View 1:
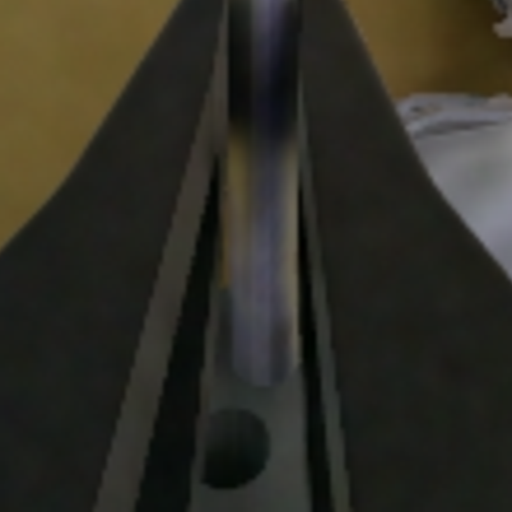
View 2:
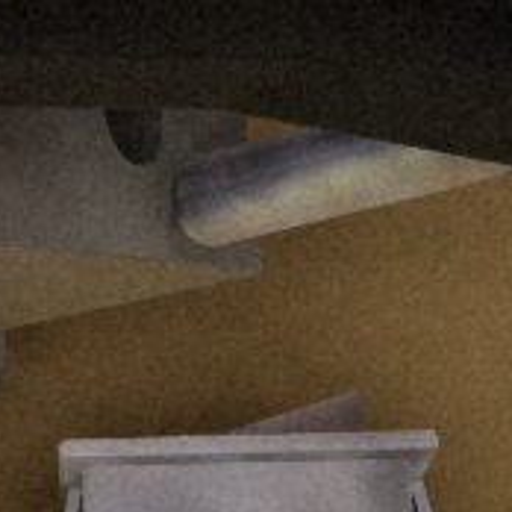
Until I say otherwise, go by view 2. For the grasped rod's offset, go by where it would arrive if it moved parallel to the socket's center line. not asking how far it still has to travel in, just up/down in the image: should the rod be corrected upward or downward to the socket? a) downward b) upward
b
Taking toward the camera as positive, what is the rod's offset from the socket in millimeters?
-4.9 mm
